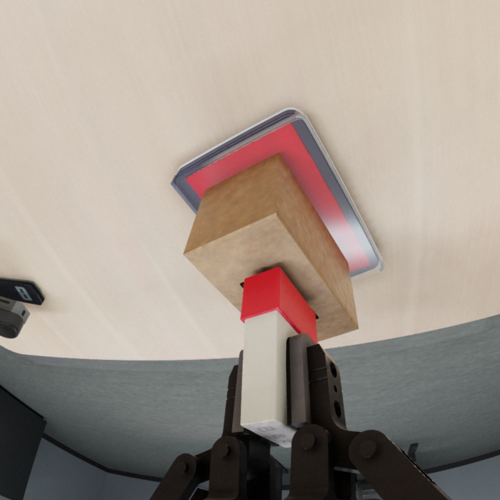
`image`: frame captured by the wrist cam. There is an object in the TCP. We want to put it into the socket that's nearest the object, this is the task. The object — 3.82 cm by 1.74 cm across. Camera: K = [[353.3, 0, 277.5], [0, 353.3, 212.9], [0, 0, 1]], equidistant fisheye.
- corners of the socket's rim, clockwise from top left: (238, 283), (279, 268), (319, 318), (283, 329)
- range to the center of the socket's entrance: 17.4 cm

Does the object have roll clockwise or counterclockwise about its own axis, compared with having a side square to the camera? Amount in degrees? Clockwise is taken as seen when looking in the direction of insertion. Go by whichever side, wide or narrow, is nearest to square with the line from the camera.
counterclockwise, 28°
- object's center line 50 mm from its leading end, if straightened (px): (279, 398)
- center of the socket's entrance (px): (281, 302)
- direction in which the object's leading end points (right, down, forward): [0.01, -0.60, 0.80]

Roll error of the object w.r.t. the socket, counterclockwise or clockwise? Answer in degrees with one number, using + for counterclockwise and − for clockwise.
-2

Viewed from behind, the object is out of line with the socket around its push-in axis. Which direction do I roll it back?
Counterclockwise

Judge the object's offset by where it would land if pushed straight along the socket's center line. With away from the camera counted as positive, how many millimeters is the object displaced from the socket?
-10.4 mm
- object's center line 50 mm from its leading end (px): (281, 399)
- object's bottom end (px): (281, 297)
